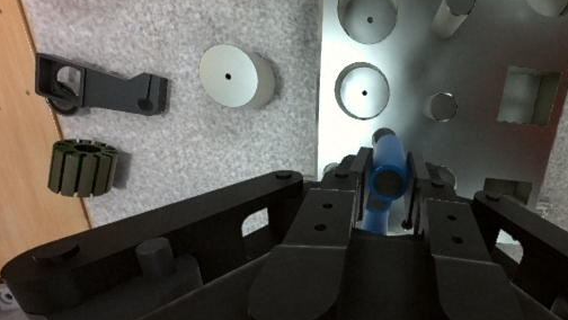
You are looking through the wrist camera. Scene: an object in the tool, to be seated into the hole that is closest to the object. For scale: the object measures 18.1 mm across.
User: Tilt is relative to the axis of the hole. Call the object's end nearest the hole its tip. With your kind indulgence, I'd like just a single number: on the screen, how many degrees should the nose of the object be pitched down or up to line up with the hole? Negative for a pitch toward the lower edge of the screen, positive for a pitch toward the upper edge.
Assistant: -6°
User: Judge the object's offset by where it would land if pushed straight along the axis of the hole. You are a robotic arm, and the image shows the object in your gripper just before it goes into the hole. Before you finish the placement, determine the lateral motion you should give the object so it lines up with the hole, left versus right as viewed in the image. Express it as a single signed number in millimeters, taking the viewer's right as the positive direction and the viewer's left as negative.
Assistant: -4.3 mm
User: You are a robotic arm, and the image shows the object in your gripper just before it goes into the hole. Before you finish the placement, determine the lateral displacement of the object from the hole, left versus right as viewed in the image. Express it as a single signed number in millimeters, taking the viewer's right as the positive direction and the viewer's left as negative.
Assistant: +4.3 mm
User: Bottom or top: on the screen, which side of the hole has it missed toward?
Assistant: bottom
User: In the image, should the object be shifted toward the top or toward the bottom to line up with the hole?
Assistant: Toward the top
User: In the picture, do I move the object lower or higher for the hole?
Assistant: Move it higher in the picture.
